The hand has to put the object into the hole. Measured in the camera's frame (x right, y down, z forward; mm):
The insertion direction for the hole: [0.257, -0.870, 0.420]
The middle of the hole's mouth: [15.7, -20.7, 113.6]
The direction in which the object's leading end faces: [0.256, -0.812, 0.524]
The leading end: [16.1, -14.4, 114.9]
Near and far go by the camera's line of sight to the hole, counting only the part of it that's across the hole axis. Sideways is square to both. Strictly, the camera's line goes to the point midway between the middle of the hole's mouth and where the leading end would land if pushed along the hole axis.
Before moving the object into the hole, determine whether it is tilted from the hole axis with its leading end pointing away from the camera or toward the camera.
away
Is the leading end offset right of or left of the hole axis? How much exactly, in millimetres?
right, 2 mm
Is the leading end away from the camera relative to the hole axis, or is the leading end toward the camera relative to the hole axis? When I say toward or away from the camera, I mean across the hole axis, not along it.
away
